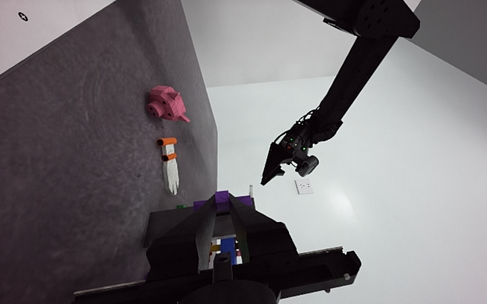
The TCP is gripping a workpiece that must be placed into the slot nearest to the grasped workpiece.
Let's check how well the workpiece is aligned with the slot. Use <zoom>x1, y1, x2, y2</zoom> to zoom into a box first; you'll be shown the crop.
<zoom>180, 170, 280, 270</zoom>
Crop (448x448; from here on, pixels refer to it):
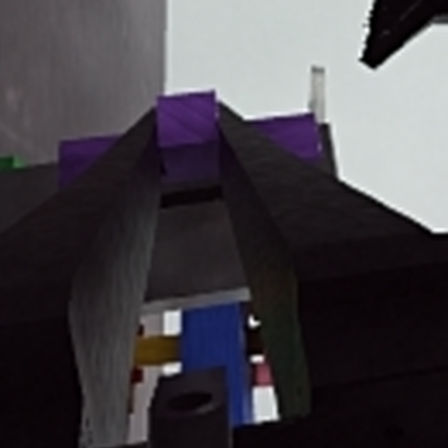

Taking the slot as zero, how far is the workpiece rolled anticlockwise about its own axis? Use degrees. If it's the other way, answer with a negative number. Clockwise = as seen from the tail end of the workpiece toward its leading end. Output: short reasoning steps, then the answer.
Across its leading end, its midline runs from (104, 202) to (287, 179)
Matched to the slot, that would run from (104, 202) to (287, 180)
So it's rolled about 0°
Answer: 0

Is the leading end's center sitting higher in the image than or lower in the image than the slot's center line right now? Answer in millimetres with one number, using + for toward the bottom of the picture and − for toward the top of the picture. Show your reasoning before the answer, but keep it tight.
Leading end at (197, 190), slot at (179, 191)
Gap along the axis ≈ 7.9 mm
Pushed straight in, it lands at (201, 195)
Its miss has a component of 4.8 px toward the bottom of the picture
Scale that way ≈ 3.13 px/mm
Offset = 4.8 / 3.13 = 1.5 mm
Answer: 1.5

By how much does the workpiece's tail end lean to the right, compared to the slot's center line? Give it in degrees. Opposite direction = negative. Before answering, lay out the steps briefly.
Leading end at (197, 190)
50 mm back along its center line: (192, 151)
If it were straight, that would be at (169, 150)
The difference has a component of 23.0 px to the right
At about 3.72 px/mm, that's 23.0 / 3.72 = 6.2 mm
Its tail end leans asin(6.2 / 50) = 7° that way, so its leading end points to the left
Answer: 7
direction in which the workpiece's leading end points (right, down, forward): [-0.08, 0.54, 0.83]
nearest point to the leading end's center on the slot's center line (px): (174, 186)
